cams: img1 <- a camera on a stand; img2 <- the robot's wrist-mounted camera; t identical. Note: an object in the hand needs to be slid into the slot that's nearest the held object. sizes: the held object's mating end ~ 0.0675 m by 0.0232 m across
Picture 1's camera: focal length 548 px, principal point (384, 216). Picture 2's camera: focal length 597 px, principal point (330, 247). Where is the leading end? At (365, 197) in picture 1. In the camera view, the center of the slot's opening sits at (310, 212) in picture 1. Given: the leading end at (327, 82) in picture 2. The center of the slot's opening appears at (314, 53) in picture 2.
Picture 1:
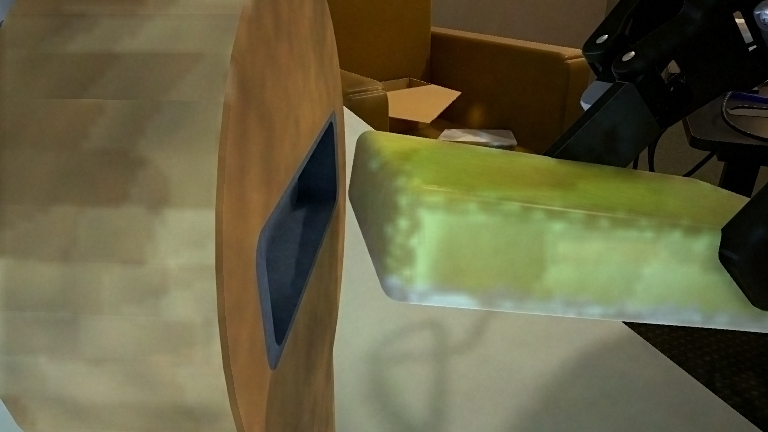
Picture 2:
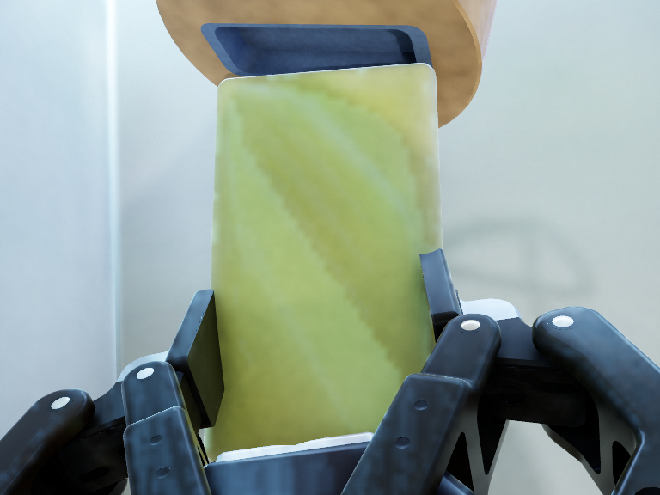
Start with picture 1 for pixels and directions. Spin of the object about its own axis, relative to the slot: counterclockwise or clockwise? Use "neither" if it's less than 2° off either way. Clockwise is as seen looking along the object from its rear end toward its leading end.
Clockwise
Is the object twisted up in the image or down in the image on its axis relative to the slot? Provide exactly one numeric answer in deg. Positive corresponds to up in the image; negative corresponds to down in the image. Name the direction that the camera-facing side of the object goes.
9.1
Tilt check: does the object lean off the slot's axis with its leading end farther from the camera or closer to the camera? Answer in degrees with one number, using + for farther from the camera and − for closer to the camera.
-16.5
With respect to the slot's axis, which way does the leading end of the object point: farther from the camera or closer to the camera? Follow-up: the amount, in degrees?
16.5° closer
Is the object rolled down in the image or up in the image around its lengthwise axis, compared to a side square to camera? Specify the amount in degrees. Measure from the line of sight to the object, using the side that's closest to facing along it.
15.4° down
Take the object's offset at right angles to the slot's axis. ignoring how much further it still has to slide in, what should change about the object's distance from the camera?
make it closer
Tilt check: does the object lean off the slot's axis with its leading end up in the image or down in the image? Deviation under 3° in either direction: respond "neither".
Up
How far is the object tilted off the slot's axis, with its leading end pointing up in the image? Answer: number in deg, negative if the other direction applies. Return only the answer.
5.2
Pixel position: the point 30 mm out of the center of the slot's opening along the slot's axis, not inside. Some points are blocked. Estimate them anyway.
(445, 216)
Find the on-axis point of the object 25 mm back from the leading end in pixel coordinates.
(465, 209)
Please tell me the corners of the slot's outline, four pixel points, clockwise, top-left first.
(333, 116), (337, 197), (277, 356), (262, 239)
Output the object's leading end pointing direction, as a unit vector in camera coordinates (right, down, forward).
[-0.97, -0.11, -0.21]
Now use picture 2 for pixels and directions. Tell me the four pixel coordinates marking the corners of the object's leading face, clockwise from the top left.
(218, 75), (431, 58), (431, 89), (238, 104)
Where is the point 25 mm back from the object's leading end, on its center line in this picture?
(327, 157)
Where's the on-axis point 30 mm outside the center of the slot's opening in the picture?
(288, 131)
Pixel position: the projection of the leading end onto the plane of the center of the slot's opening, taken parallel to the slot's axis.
(336, 53)
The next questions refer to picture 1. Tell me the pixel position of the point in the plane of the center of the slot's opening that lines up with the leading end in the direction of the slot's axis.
(317, 196)
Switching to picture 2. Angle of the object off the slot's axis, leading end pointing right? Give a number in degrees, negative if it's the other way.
-16.7
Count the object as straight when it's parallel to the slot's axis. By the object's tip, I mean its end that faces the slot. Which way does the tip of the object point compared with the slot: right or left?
Left
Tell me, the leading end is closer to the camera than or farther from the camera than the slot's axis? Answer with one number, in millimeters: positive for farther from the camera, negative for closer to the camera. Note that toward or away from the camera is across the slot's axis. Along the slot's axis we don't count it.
-4
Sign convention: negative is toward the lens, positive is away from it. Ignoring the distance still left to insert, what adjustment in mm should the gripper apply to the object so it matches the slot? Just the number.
4
